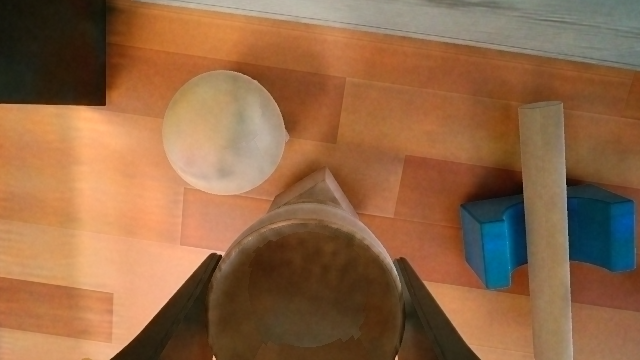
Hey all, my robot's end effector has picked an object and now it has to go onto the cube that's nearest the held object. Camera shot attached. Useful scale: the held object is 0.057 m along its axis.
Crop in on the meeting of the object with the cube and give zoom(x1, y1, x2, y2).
zoom(180, 100, 440, 360)
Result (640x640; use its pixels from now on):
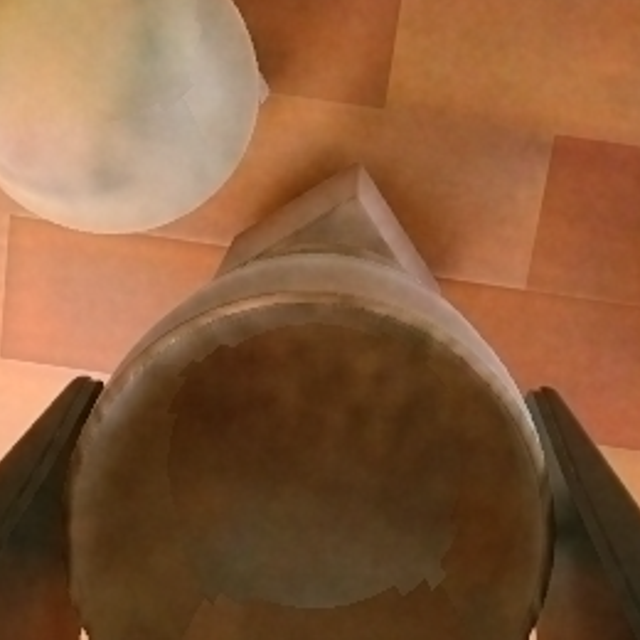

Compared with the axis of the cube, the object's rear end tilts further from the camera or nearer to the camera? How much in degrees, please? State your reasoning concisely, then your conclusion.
If it were straight, the object would be seen about 23° from end-on
It's seen about 15° from end-on
Its rear end leans 23 - 15 = 8° nearer to the camera, so its leading end points further from the camera
So: 8 deg nearer

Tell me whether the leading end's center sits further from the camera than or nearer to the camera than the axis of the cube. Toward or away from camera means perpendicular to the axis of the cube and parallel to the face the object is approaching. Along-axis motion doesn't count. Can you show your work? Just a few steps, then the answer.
Leading end at [322, 376], cube at [329, 315]
Gap along the axis ≈ 12.3 mm
Pushed straight on, it lands at [326, 346]
Its miss has a component of 31.0 px further from the camera
Scale that way ≈ 5.83 px/mm
Offset = 31.0 / 5.83 = 5.3 mm
So: further

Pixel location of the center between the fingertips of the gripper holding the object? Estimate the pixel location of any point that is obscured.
[308, 396]

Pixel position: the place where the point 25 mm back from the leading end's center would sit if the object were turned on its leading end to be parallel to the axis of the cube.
[312, 455]

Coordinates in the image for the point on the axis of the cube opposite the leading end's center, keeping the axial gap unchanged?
[325, 343]
